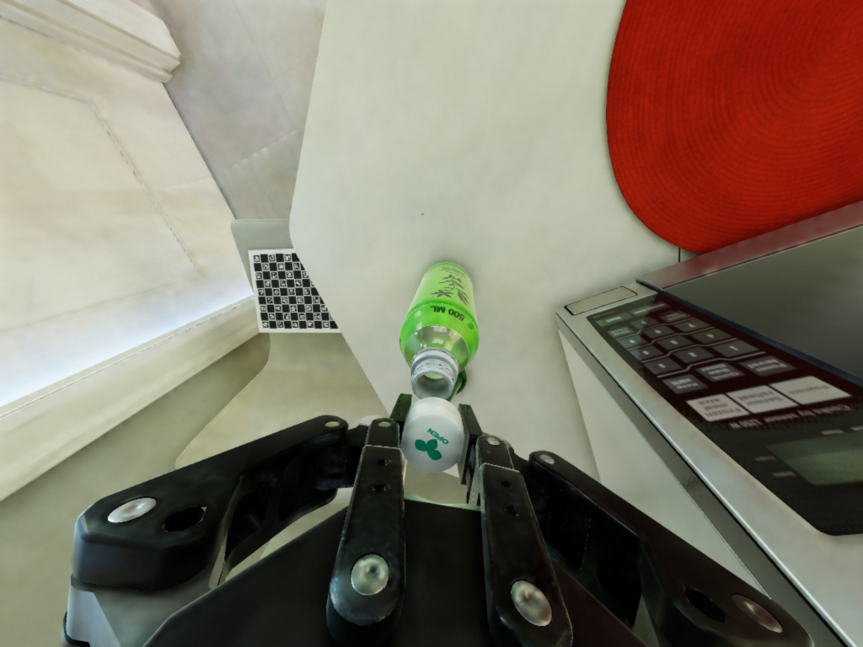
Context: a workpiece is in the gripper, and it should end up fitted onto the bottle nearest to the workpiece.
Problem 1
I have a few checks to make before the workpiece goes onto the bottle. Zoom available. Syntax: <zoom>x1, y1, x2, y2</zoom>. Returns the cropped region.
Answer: <zoom>340, 320, 490, 470</zoom>
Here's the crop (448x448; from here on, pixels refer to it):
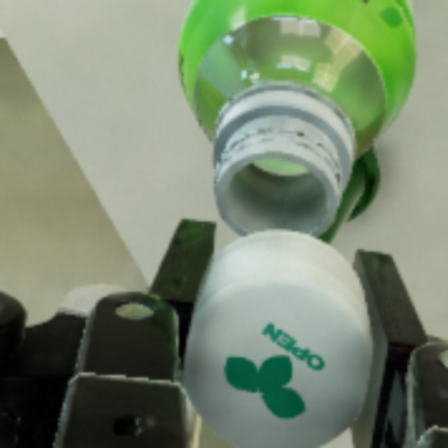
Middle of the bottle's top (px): [275, 201]
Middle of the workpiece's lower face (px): [279, 310]
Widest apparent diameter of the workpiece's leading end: 173 px
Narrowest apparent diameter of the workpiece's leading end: 163 px
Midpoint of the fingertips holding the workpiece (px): [278, 288]
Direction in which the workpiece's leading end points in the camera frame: [0.02, -0.12, 0.99]
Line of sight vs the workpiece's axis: 28.5 degrees
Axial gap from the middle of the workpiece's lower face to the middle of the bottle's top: 26.7 mm
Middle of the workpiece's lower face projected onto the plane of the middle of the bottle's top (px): [291, 206]
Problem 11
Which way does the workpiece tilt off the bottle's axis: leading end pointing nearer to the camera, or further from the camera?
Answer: Further
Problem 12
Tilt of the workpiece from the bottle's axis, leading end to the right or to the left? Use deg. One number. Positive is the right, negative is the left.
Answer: -2.1
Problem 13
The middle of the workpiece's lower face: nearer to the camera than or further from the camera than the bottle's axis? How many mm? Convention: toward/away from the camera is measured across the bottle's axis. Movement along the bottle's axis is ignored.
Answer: 0.5 mm further
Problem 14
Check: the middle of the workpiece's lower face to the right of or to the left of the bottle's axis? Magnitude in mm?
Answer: 3.2 mm right
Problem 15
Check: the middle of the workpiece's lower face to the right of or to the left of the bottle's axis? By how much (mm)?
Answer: 3.2 mm right
